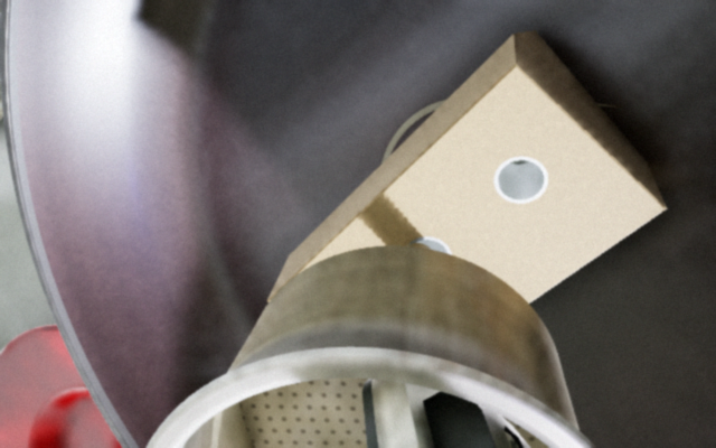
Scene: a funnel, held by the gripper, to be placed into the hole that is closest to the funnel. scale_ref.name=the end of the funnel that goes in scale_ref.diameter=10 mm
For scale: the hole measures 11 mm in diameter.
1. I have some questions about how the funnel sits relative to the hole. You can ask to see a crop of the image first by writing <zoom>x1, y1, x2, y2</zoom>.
<zoom>370, 210, 520, 360</zoom>
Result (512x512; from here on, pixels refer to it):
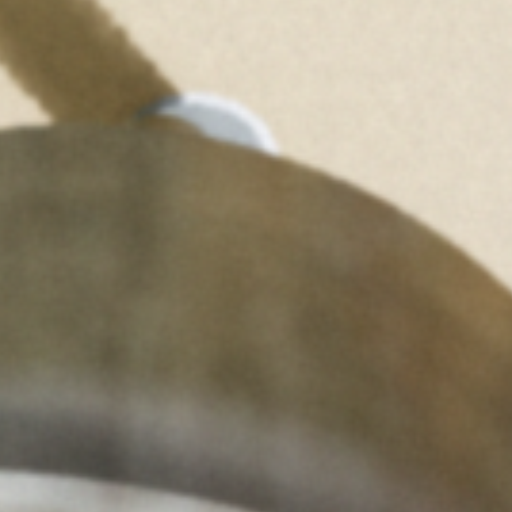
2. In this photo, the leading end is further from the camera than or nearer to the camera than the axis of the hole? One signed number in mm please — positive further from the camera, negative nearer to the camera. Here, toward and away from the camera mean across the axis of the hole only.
-0.1
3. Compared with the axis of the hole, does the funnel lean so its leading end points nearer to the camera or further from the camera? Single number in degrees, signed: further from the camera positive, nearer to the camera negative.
10
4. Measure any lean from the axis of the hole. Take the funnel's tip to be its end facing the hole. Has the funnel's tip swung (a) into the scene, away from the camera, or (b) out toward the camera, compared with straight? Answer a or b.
a
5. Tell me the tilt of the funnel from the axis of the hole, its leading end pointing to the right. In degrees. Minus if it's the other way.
-2
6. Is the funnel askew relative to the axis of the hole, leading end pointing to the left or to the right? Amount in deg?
Left, 2 degrees
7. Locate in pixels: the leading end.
[160, 171]
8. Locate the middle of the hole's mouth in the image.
[198, 161]
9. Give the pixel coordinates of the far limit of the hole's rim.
[187, 216]
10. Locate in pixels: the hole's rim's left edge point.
[129, 148]
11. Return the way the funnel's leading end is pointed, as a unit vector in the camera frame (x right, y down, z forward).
[0.14, -0.38, 0.91]
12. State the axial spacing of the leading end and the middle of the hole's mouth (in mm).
2.4 mm
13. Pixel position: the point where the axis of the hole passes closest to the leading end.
[195, 178]
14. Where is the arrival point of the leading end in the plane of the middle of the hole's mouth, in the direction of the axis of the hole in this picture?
[163, 154]
